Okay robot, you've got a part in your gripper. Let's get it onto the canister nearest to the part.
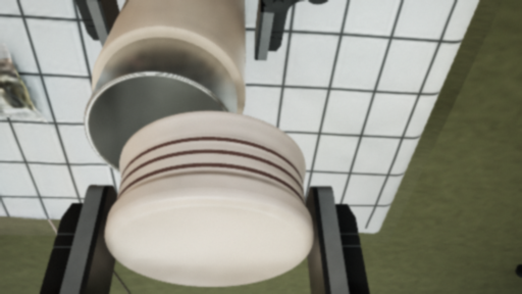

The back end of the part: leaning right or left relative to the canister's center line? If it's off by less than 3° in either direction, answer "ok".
ok
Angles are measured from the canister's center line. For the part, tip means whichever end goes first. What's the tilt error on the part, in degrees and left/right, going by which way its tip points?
2° left
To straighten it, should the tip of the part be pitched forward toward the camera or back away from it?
The tip should be pitched back away from the camera.
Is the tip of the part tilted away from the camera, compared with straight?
No
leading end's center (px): (214, 171)
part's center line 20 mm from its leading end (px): (212, 222)
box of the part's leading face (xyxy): [121, 110, 305, 216]
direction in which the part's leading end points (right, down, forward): [-0.03, -0.79, 0.61]
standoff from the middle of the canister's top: 17 mm
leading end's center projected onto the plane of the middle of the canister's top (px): (216, 140)
